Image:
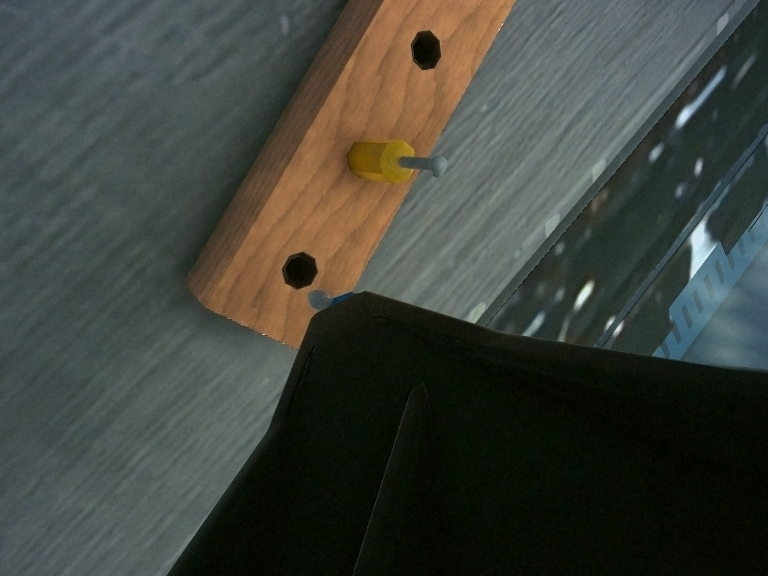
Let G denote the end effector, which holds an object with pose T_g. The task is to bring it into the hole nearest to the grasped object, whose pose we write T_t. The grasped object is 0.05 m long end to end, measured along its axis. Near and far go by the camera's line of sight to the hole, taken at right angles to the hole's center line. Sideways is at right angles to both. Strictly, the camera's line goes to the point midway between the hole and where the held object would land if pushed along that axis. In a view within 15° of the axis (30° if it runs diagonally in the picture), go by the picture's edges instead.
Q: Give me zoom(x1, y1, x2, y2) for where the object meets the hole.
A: zoom(260, 240, 370, 350)
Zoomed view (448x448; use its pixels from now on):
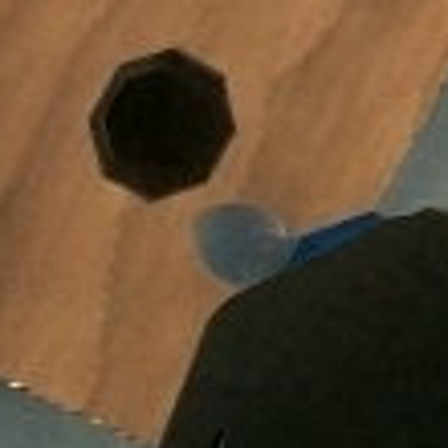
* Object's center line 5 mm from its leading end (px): [243, 245]
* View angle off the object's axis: 28 degrees
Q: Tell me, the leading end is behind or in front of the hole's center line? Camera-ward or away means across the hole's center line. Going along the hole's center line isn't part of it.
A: In front
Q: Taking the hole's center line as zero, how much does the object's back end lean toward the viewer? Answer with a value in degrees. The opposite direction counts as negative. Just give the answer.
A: -1
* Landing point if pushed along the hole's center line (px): [112, 165]
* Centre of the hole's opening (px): [163, 125]
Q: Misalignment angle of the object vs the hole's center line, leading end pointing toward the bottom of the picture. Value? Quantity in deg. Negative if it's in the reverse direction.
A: 1
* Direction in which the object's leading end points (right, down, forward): [-0.53, -0.23, 0.82]
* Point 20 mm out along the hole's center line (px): [308, 205]
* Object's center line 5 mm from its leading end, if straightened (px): [242, 245]
